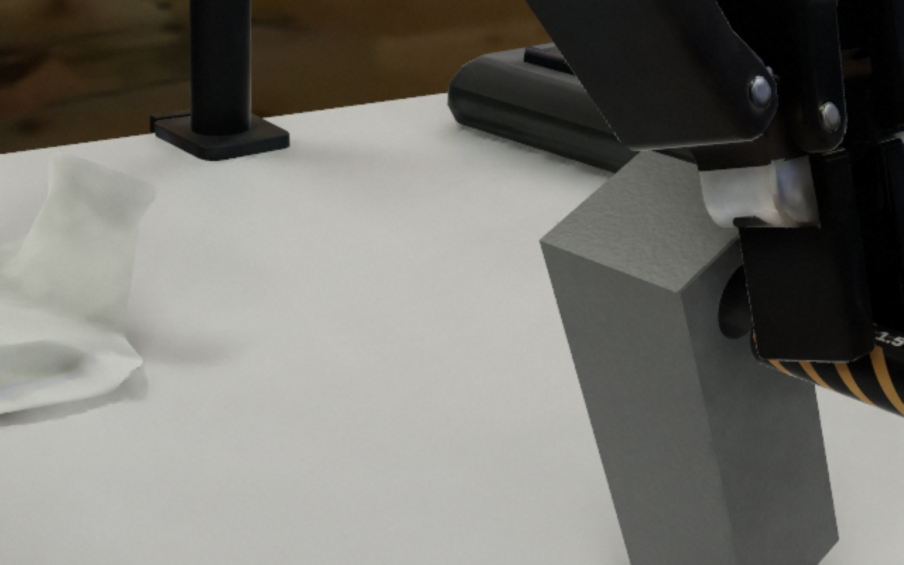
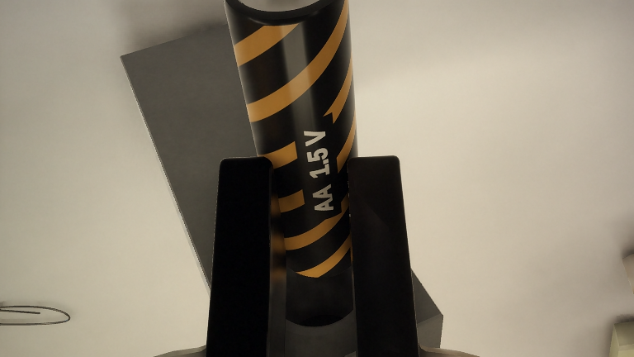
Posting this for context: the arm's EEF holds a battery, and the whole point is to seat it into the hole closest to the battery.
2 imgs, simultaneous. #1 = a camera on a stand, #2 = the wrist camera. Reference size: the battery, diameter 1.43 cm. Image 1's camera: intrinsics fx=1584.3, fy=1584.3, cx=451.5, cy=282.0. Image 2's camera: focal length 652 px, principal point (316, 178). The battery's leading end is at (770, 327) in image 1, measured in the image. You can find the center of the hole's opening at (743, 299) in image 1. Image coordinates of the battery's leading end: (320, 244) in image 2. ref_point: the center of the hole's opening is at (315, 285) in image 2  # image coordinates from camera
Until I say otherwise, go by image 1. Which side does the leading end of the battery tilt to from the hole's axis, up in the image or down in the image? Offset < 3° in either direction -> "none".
none
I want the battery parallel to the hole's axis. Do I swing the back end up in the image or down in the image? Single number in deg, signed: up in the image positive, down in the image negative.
-1
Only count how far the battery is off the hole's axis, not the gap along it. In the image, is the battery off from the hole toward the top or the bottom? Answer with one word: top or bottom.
bottom
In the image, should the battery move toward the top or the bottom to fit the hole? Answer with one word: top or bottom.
top
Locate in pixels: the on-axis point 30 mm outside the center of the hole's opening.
(877, 349)
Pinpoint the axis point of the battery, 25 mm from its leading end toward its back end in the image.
(885, 368)
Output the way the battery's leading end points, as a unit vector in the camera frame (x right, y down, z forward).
[-0.70, -0.28, 0.66]
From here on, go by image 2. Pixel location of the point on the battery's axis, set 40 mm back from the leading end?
(292, 46)
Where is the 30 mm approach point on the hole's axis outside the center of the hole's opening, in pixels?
(298, 162)
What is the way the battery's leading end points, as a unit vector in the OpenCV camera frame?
[0.09, 0.68, 0.73]
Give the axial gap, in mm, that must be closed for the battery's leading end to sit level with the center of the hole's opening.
8 mm
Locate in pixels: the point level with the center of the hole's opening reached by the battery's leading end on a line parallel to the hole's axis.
(324, 271)
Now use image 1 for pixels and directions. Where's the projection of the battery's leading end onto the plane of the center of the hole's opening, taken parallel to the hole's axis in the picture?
(737, 315)
